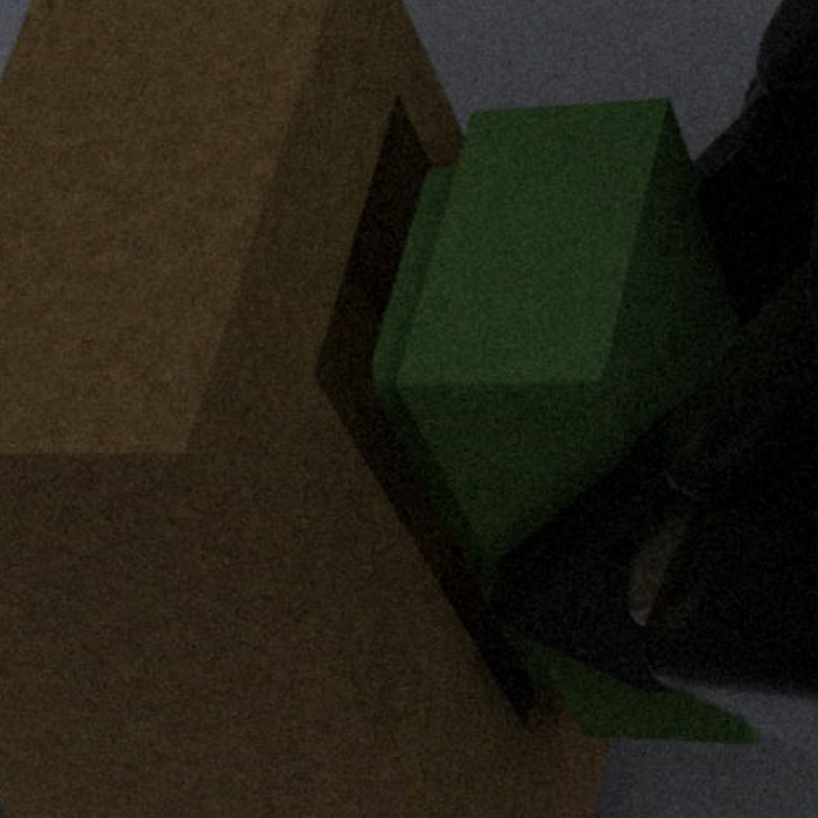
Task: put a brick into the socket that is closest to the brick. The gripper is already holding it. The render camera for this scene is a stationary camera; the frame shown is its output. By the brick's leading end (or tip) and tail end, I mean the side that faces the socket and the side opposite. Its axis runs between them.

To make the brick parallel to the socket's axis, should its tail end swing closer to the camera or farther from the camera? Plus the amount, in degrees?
0°
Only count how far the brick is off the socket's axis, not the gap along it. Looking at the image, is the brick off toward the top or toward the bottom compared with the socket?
It's off toward the bottom of the image.
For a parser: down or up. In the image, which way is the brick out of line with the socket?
down
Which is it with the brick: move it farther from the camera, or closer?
Move it closer to the camera, 1.4 mm.
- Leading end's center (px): x=488, y=446
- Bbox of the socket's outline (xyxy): [313, 93, 584, 728]
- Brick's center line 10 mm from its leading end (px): x=581, y=446
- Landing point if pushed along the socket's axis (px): x=471, y=447
